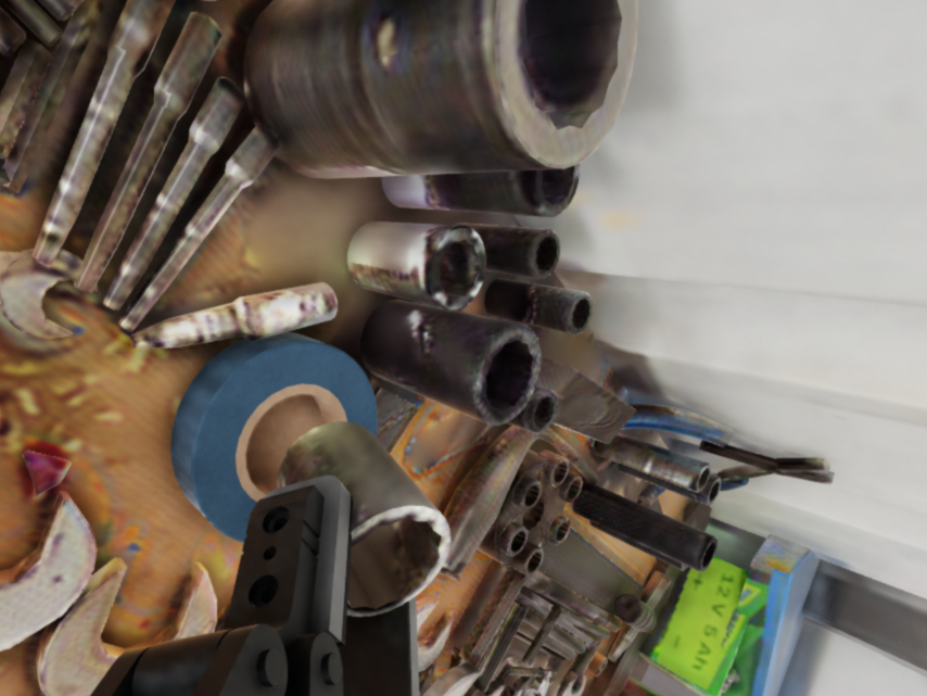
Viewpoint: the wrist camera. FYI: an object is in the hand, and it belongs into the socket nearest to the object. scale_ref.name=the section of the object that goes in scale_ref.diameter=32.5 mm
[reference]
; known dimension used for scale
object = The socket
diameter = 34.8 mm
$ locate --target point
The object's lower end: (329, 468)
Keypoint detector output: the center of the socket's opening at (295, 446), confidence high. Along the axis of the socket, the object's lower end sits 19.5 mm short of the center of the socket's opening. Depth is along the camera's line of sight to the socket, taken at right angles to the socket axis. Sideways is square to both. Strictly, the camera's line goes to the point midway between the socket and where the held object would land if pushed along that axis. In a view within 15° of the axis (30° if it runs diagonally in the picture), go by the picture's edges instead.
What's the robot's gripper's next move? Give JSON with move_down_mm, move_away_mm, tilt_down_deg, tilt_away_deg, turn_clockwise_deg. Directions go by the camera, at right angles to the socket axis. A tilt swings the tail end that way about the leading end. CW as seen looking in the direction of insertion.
{"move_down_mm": -0.1, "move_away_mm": 0.6, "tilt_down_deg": -17, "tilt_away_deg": 4, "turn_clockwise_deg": 0}
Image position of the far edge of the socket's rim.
(330, 468)
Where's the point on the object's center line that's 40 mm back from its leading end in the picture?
(389, 564)
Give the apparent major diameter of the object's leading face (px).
111 px
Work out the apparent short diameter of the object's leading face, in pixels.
82 px
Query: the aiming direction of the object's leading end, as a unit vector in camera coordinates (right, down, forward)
[-0.42, -0.47, 0.78]
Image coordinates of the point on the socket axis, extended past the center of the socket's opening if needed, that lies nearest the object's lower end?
(331, 469)
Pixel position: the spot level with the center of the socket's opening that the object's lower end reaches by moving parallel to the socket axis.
(294, 446)
